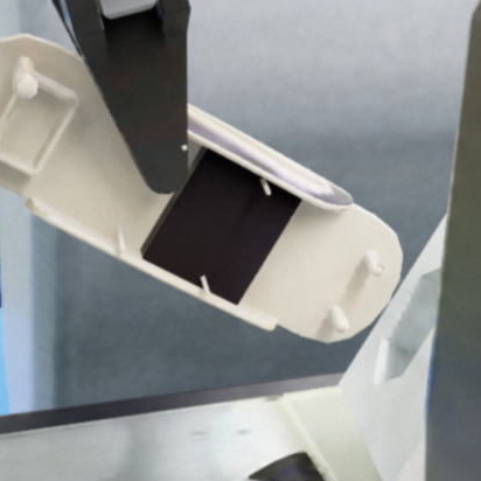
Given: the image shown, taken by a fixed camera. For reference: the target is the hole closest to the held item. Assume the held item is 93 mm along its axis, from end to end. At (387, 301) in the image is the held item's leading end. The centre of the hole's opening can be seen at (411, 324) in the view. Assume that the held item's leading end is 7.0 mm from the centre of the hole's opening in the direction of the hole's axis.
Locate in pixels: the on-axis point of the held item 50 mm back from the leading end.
(169, 188)

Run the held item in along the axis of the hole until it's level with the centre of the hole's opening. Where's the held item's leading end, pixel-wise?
(416, 316)

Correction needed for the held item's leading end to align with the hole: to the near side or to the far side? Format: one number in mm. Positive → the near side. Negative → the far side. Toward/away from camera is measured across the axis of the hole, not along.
-0.1

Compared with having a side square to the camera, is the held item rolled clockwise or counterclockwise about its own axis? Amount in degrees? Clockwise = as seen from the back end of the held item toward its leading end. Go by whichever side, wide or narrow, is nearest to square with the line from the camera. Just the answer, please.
clockwise, 14 degrees

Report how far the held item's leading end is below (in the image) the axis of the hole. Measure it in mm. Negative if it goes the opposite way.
-1.9

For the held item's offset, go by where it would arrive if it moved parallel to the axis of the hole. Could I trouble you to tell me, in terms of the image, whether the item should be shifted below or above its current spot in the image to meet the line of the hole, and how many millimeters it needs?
Below, 1.9 mm

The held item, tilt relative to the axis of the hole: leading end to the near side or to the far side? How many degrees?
0 degrees

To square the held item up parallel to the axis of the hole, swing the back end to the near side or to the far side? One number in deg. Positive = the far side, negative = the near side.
0
